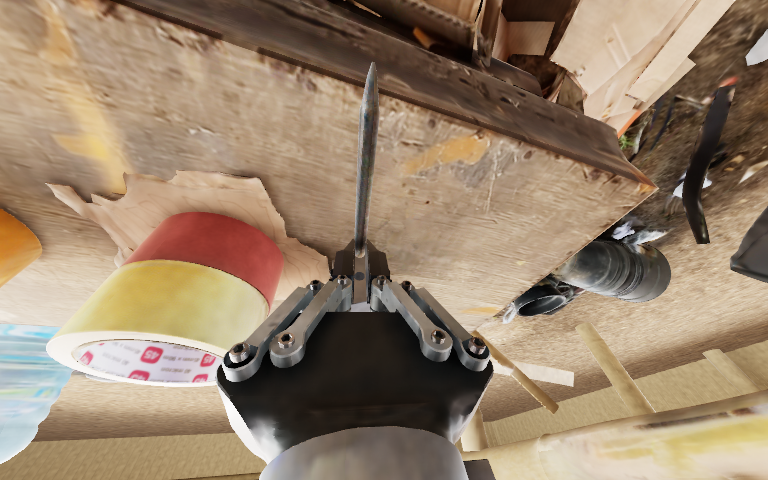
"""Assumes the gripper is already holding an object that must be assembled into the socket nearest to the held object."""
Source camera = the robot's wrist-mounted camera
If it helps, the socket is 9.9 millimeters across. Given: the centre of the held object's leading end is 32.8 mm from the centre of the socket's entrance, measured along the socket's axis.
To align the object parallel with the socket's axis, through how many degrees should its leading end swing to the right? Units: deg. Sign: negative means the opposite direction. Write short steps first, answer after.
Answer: Leading end at (359, 254)
50 mm back along its center line: (362, 211)
If it were straight, that would be at (363, 205)
The difference has a component of 0.1 px to the left
At about 1.5 px/mm, that's 0.1 / 1.5 = 0.1 mm
Its back end leans asin(0.1 / 50) = 0° that way
Answer: 0

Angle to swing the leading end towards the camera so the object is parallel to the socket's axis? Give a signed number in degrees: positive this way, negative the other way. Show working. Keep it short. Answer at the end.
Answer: If it were straight, the object would be seen about 42° from end-on
It's seen about 34° from end-on
Its back end leans 42 - 34 = 8° nearer to the camera, so its leading end points further from the camera
Answer: 8

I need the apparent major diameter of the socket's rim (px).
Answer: 11 px

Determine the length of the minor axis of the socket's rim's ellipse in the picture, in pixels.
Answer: 9 px

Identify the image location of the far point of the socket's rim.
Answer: (359, 271)

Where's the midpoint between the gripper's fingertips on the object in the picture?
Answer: (360, 241)

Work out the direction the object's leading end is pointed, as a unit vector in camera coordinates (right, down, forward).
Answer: [-0.12, 0.61, 0.79]

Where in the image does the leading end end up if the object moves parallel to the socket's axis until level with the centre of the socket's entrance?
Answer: (357, 277)

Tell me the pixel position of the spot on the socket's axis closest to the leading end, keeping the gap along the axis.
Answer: (361, 252)
